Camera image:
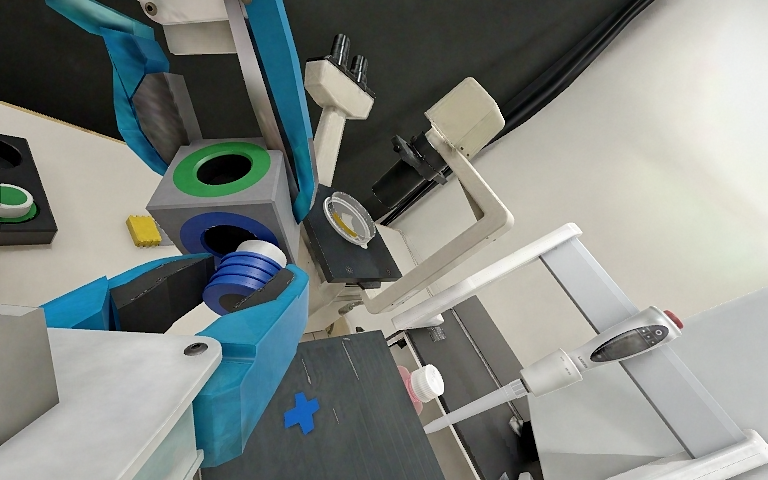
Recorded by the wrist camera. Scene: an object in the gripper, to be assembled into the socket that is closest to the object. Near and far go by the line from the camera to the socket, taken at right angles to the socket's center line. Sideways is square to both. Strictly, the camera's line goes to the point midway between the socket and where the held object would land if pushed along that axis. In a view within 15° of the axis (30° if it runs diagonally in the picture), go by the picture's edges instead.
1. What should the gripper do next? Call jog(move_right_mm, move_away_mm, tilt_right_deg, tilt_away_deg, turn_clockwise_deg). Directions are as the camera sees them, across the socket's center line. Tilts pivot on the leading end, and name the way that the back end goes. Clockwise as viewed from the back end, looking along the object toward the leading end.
jog(-19.9, -1.6, 11, 1, 0)

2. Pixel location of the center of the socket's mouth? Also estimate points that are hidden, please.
[231, 244]

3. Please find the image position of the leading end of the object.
[262, 255]

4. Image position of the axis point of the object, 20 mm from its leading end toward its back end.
[252, 279]

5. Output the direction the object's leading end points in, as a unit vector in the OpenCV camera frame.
[0.04, -0.70, 0.71]

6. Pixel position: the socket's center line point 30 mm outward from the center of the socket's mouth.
[221, 283]

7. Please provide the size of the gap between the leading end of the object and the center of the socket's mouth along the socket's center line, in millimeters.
4 mm

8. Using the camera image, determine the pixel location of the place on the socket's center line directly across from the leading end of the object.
[230, 248]
